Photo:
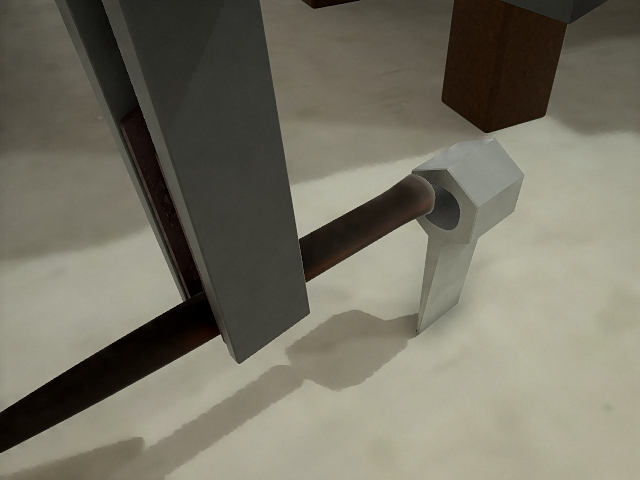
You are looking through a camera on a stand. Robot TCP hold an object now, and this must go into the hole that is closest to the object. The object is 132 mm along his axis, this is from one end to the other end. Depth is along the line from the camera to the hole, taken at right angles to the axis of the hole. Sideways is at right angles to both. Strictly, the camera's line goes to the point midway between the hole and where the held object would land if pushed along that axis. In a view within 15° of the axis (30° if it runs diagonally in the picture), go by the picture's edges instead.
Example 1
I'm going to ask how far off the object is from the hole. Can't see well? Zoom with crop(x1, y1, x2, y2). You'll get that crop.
crop(340, 110, 520, 290)
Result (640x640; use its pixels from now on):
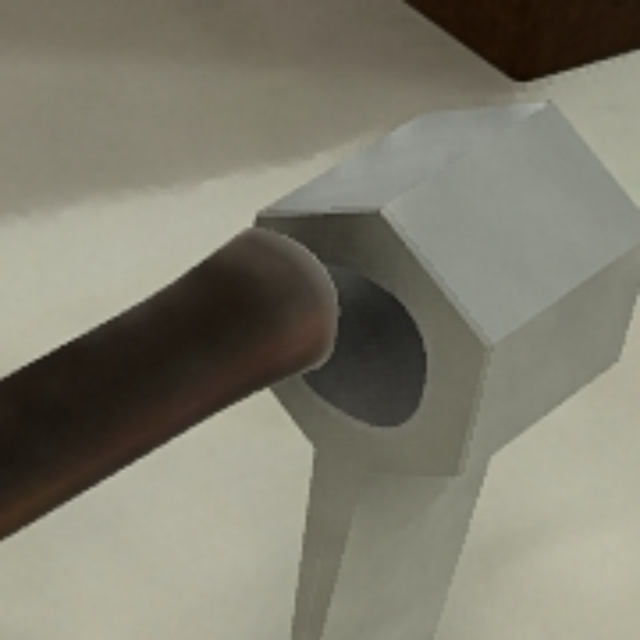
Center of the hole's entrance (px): (354, 346)
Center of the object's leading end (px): (292, 291)
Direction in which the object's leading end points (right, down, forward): [0.76, -0.43, 0.48]
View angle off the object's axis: 51.3°
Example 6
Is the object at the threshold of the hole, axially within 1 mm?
No
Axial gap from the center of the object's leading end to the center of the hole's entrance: 5.3 mm
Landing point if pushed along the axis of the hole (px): (335, 264)
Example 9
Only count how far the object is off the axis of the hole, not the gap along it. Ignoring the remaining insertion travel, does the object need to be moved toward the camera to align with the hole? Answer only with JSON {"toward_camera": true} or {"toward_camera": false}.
{"toward_camera": false}
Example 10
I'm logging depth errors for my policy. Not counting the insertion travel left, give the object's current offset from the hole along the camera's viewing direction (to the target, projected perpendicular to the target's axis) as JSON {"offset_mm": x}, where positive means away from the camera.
{"offset_mm": -3.4}
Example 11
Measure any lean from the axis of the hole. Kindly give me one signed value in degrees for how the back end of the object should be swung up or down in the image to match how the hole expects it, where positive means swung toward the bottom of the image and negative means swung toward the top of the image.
+2.1°
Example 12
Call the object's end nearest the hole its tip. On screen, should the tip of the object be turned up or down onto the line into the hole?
up
